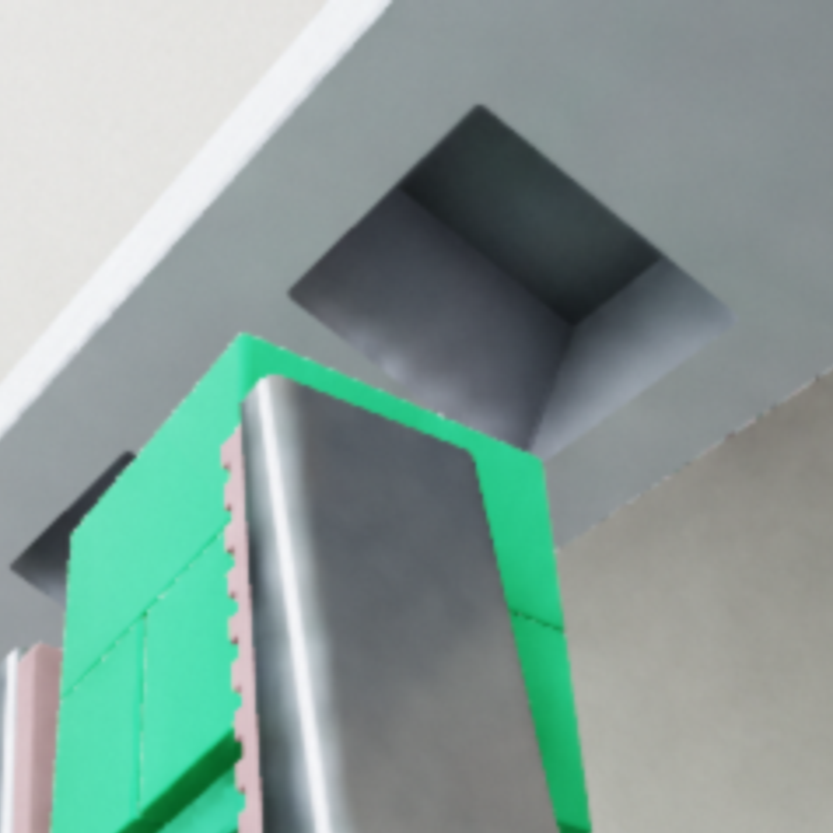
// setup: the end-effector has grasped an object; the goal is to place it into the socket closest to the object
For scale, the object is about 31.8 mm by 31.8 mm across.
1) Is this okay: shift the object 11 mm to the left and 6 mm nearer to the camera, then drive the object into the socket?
No. That move goes the wrong way. Tilt the object's tail end 19° to the left, pivoting on its leading end. Move the object 11 mm to the right and 6 mm nearer to the camera. Then push it straight in.
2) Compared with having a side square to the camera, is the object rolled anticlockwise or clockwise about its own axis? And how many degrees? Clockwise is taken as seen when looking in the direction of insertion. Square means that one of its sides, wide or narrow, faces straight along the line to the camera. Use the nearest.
33° clockwise
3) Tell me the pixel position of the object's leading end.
[301, 498]
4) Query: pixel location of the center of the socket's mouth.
[502, 305]
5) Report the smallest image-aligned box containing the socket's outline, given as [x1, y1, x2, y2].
[284, 101, 742, 477]
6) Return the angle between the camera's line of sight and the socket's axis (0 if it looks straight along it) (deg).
40
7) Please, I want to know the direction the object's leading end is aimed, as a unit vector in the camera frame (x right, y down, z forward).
[0.00, -0.79, 0.62]
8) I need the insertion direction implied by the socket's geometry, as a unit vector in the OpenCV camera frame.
[0.33, -0.70, 0.63]
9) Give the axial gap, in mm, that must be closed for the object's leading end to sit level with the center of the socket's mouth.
29 mm
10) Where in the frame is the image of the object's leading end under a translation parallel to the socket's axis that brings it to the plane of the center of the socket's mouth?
[387, 304]
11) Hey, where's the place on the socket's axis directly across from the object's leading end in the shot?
[426, 505]
